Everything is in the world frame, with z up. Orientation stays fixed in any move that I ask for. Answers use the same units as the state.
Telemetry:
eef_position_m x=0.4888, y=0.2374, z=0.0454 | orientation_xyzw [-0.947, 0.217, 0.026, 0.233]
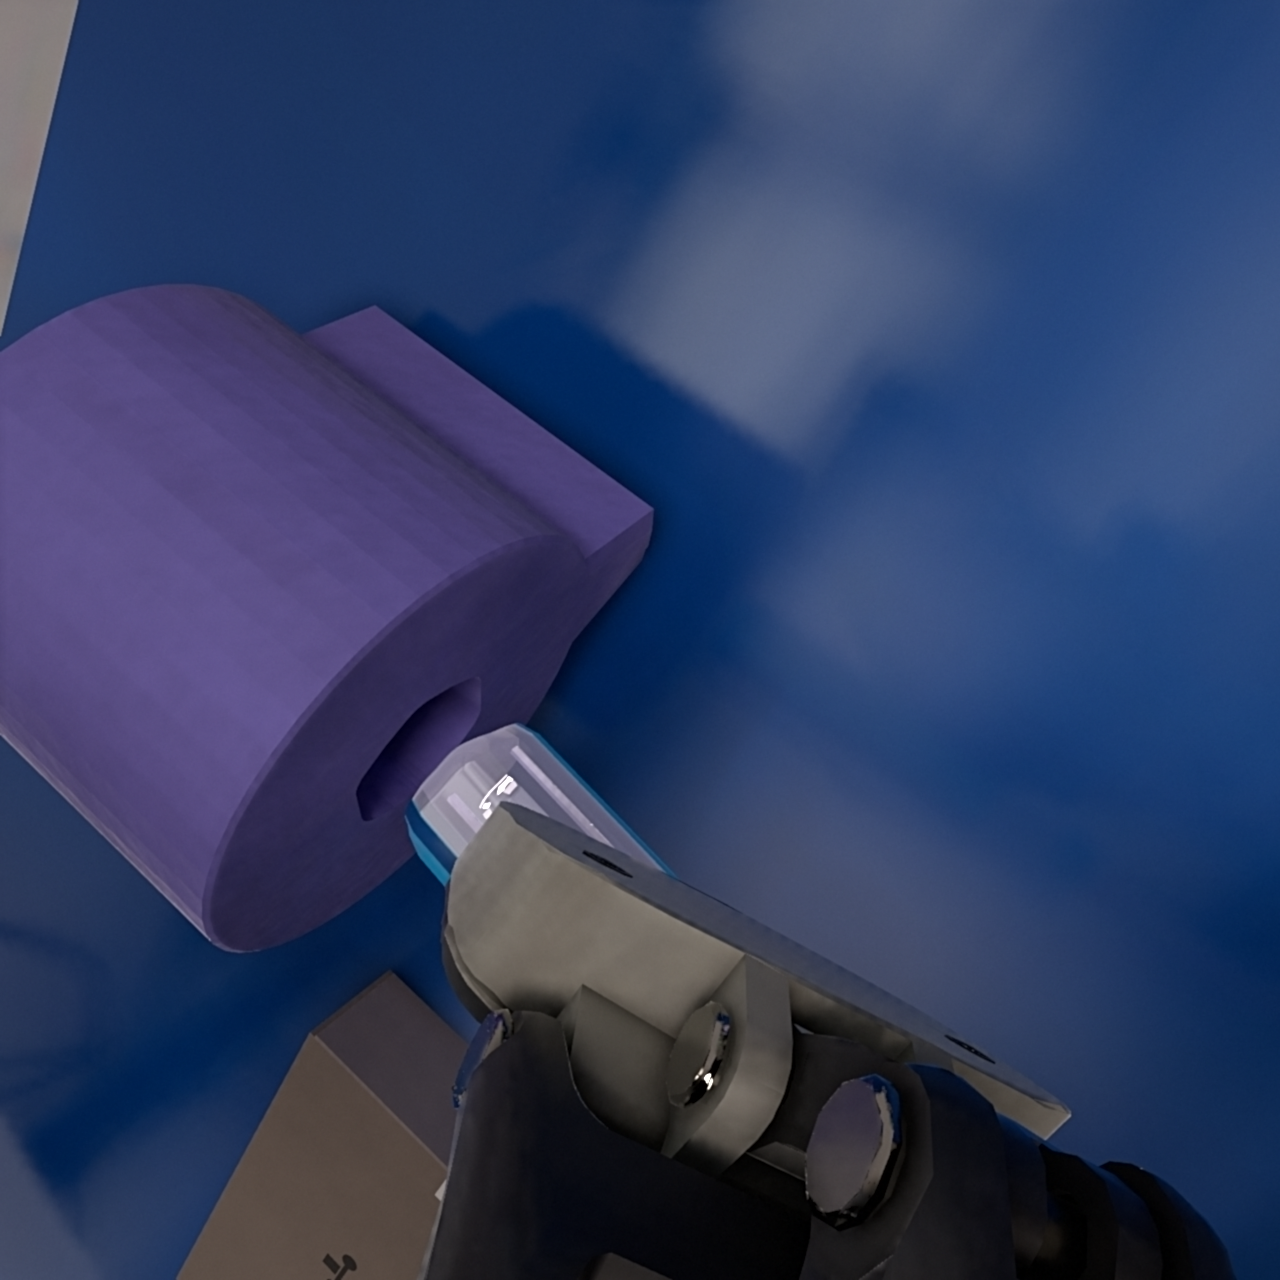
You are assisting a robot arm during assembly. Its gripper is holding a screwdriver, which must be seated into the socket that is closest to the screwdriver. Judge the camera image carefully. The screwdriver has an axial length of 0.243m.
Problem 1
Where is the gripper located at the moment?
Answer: x=0.4888, y=0.2374, z=0.0454
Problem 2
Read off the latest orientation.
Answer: [-0.947, 0.217, 0.026, 0.233]
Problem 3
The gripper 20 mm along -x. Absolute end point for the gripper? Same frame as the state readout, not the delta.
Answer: x=0.4688, y=0.2374, z=0.0454
